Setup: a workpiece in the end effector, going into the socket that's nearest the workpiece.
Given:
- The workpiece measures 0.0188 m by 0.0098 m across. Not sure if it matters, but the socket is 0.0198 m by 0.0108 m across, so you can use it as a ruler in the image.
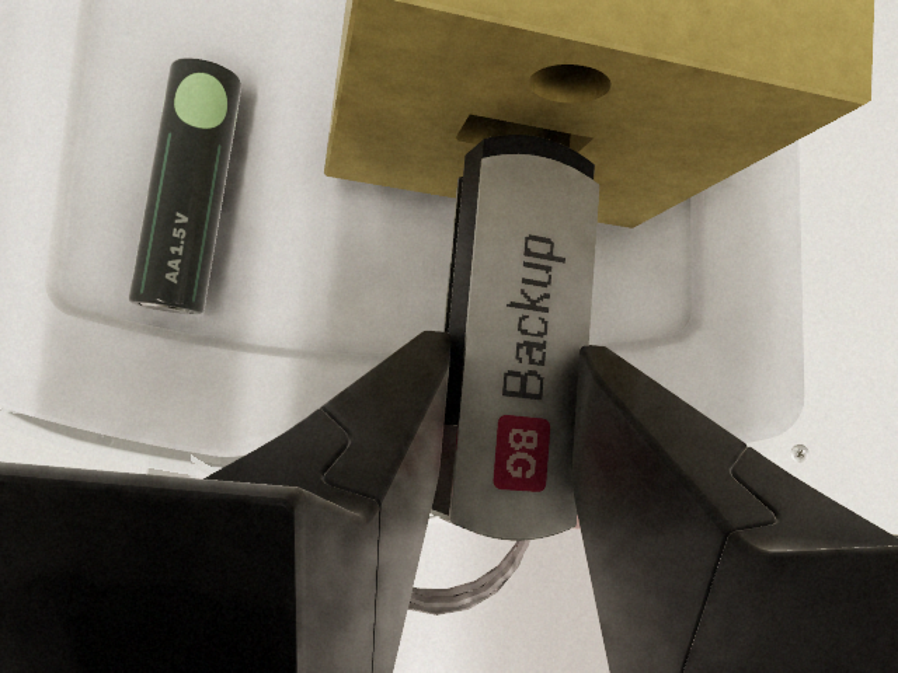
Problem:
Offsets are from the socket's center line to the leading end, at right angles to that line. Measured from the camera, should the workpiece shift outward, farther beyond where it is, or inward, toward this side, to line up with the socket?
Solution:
Outward
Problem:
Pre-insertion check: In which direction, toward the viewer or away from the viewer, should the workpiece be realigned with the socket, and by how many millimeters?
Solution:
Away from the viewer, 5.5 mm
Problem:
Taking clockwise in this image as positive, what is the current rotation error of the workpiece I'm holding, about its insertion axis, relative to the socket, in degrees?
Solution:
+8°
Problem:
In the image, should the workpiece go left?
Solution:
Yes
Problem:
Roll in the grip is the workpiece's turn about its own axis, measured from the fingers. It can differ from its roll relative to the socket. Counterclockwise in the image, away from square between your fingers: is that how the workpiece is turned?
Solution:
No
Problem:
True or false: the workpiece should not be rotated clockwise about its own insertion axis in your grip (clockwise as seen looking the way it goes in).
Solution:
True
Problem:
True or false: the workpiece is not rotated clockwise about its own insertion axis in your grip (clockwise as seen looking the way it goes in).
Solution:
False
